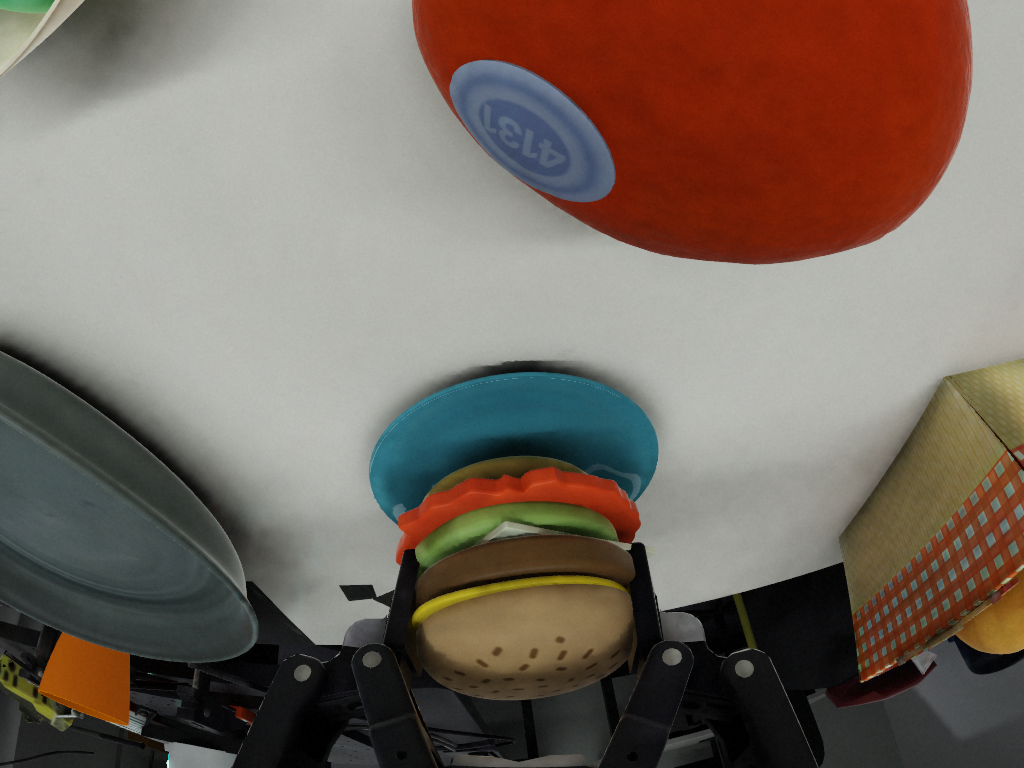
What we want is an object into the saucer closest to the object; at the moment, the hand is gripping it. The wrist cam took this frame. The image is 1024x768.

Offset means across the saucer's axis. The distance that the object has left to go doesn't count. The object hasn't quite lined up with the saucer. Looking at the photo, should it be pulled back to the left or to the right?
It should be pulled back to the right.
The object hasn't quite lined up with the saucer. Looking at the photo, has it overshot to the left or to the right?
It has overshot to the left.
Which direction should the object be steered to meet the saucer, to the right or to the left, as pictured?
It should be steered to the right.
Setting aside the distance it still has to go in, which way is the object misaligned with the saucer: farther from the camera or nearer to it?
Farther
